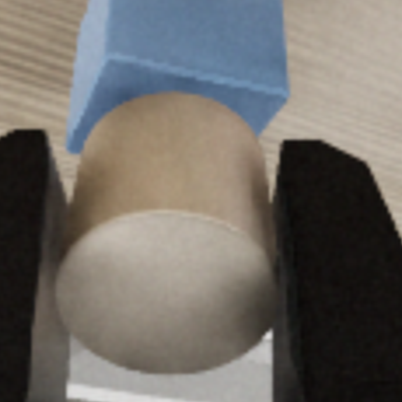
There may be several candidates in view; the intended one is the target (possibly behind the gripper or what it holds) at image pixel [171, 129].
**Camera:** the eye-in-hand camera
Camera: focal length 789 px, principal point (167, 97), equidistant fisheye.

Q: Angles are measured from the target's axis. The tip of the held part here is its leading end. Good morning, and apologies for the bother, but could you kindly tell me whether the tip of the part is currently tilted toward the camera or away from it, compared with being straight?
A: Away
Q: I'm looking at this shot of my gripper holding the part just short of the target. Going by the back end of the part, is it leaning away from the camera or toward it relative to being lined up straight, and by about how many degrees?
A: Toward the camera, 26°
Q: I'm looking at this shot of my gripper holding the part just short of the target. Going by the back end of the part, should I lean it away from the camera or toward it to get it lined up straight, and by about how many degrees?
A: Away from the camera, 26°
